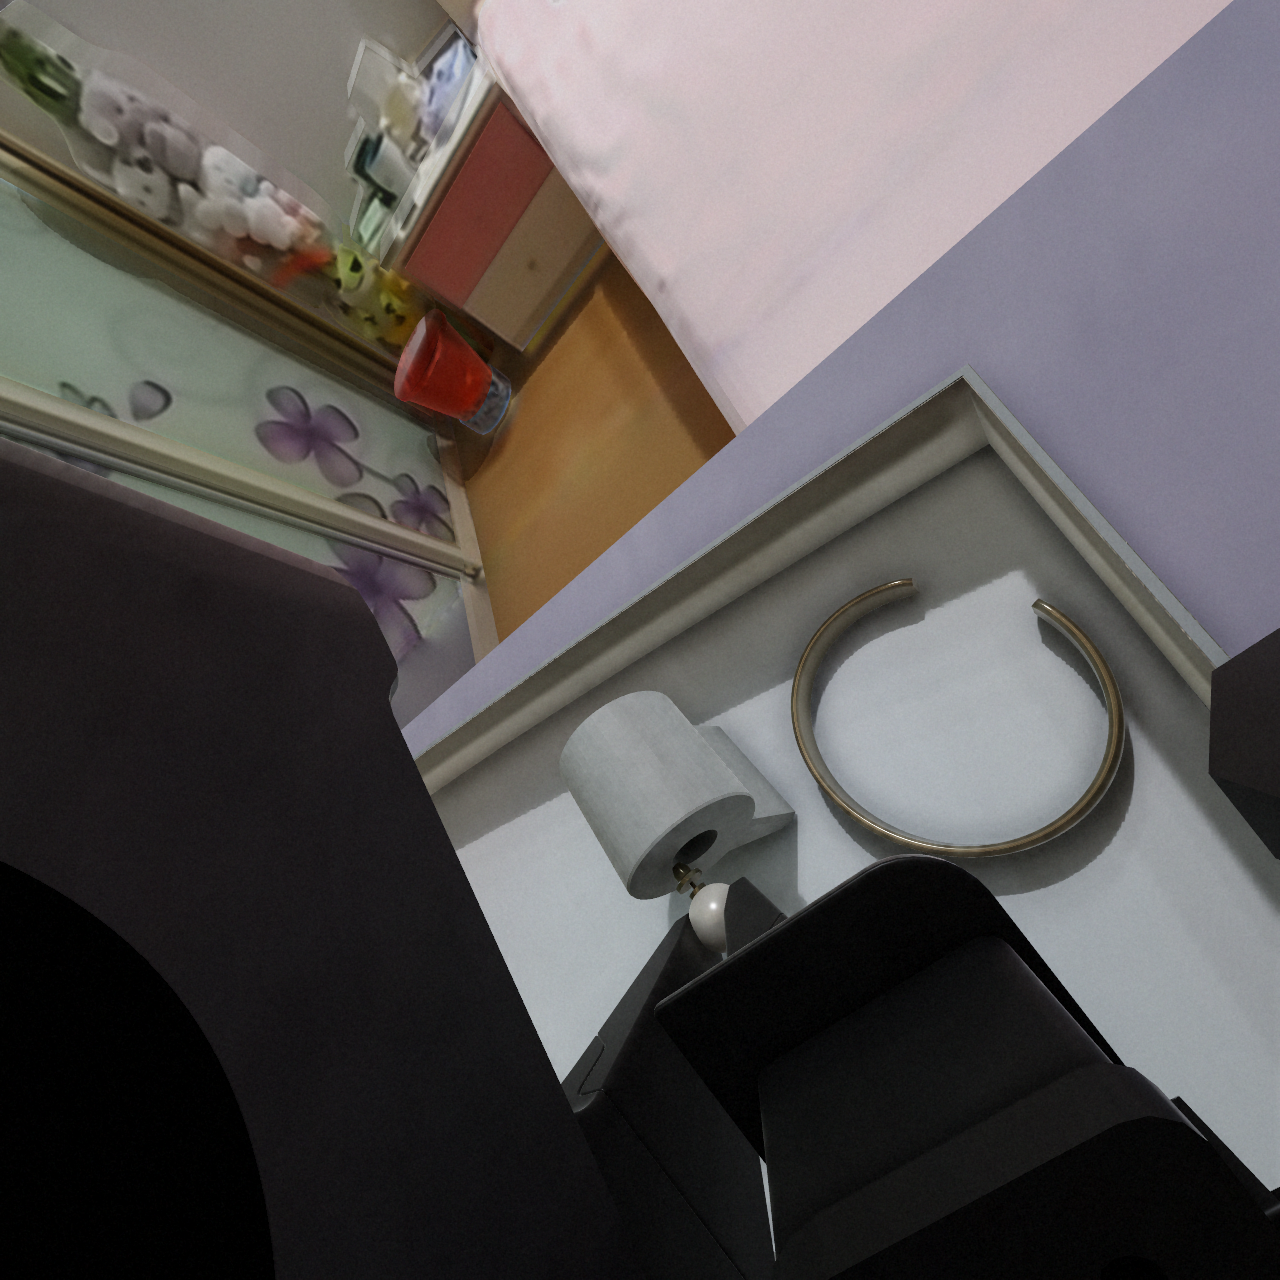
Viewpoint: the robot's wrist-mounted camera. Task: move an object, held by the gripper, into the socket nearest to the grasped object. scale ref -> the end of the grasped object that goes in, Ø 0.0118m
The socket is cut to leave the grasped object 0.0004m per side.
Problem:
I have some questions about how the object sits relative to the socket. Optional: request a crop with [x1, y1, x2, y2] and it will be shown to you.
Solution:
[570, 770, 750, 950]
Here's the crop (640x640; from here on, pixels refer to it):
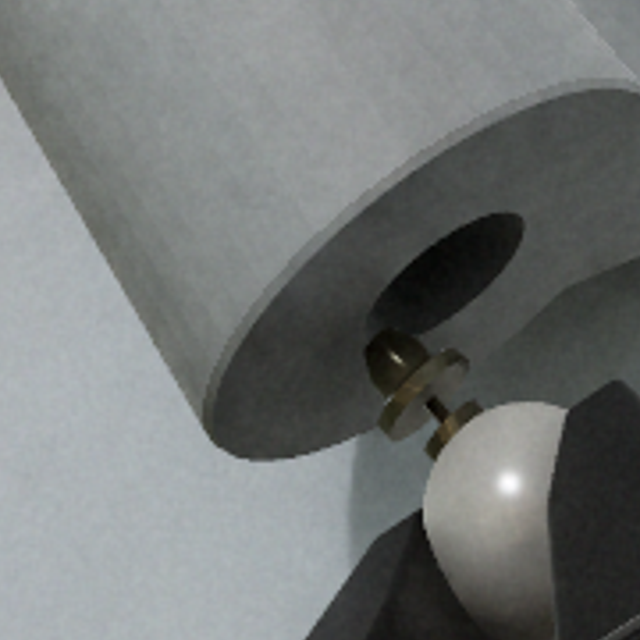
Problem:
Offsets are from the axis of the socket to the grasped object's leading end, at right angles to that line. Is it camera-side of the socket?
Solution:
Yes.
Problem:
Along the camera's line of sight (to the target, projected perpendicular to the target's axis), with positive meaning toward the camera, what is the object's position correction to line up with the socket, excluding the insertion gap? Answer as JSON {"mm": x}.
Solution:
{"mm": -3}
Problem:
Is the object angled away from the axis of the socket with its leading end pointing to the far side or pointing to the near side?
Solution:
near side
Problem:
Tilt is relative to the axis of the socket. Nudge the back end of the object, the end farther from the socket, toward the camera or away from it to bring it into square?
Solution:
Toward the camera
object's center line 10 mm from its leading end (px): (486, 467)
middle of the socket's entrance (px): (445, 279)
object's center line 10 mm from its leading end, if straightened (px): (469, 479)
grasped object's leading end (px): (375, 338)
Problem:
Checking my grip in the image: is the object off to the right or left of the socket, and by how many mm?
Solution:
Left, 6 mm
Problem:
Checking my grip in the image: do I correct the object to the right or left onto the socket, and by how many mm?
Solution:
Right, 6 mm
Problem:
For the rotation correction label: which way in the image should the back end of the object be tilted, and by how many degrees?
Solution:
Left, 7°
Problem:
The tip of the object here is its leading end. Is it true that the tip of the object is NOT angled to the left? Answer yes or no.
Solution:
no
